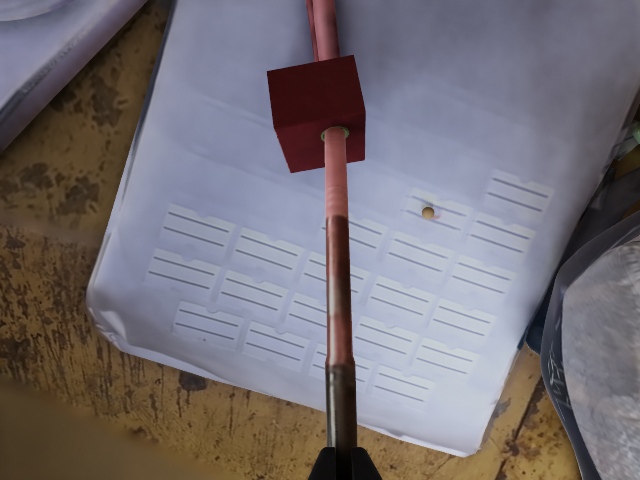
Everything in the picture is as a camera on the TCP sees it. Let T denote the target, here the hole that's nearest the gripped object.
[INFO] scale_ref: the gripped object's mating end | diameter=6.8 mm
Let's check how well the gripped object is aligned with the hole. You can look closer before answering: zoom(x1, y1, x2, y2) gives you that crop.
zoom(270, 100, 380, 210)
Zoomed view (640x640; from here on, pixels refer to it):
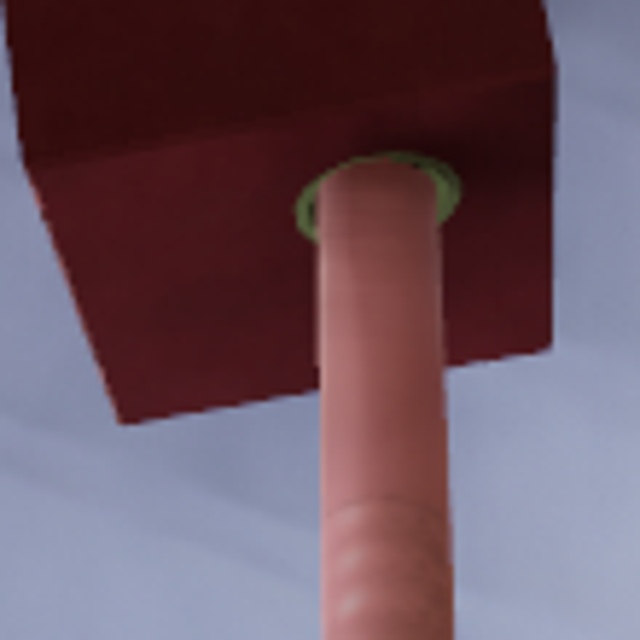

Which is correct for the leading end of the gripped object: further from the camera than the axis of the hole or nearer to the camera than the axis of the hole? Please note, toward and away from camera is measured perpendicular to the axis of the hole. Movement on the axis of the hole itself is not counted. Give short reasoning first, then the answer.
Leading end at [377, 180], hole at [378, 203]
Gap along the axis ≈ 1.3 mm
Pushed straight in, it lands at [373, 160]
Its miss has a component of 43.2 px nearer to the camera
Scale that way ≈ 9.74 px/mm
Offset = 43.2 / 9.74 = 4.4 mm
Final answer: Nearer

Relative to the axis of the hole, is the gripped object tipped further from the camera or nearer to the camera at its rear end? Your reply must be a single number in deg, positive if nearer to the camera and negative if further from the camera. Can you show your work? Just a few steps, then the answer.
If it were straight, the gripped object would be seen about 57° from end-on
It's seen about 55° from end-on
Its rear end leans 57 - 55 = 2° nearer to the camera, so its leading end points further from the camera
Final answer: +2

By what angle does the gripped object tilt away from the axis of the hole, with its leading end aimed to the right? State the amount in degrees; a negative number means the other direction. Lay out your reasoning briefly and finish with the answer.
Leading end at [377, 180]
20 mm back along its center line: [384, 499]
If it were straight, that would be at [434, 500]
The difference has a component of 49.2 px to the left
At about 18.79 px/mm, that's 49.2 / 18.79 = 2.6 mm
Its rear end leans asin(2.6 / 20) = 7° that way, so its leading end points to the right
Final answer: +7

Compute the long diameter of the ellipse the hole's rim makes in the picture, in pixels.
139 px

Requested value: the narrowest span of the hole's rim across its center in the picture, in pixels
76 px

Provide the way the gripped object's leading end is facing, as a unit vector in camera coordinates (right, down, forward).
[-0.01, -0.94, 0.34]

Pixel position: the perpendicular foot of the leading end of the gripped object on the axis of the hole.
[381, 222]

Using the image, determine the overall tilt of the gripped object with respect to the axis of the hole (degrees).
8°
